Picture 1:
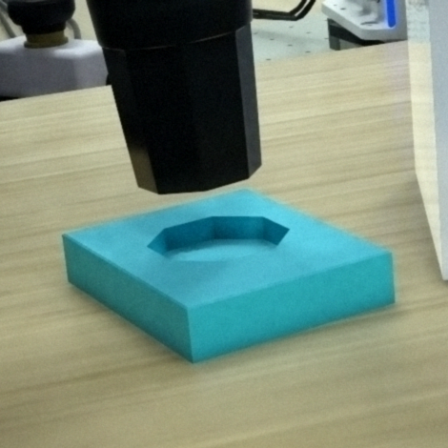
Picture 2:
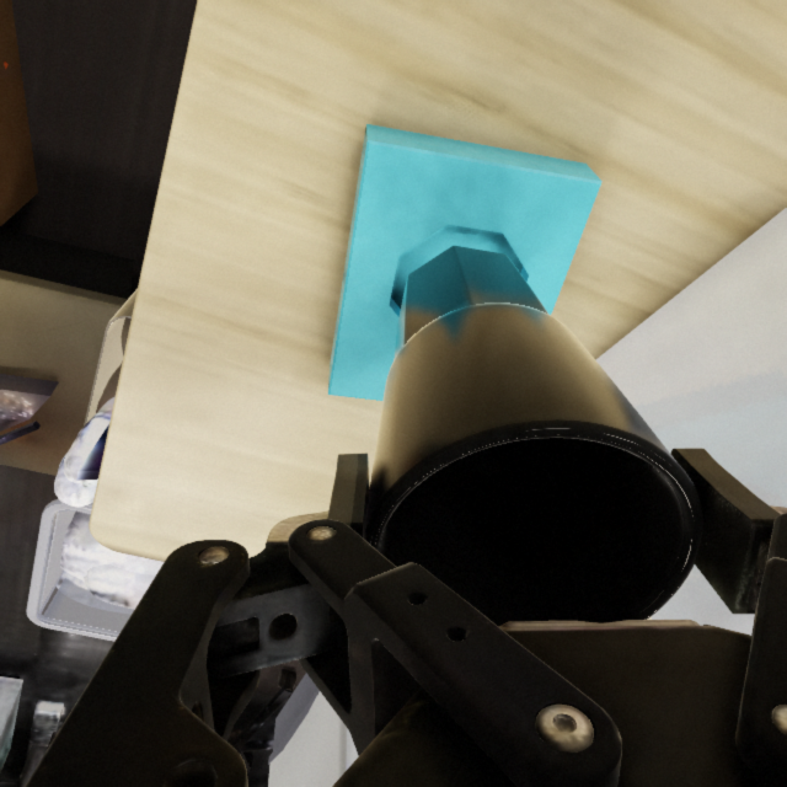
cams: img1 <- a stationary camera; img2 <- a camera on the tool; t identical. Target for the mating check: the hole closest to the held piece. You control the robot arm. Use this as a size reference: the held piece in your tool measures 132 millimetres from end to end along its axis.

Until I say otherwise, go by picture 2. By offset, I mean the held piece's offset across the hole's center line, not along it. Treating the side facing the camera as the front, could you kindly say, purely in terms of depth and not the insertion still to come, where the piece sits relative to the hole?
In front of it
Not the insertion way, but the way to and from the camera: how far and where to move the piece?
6.6 mm farther from the camera
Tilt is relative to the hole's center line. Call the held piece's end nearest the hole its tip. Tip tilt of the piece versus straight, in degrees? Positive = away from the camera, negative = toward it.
+4°
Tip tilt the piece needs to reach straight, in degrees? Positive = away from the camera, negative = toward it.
-4°
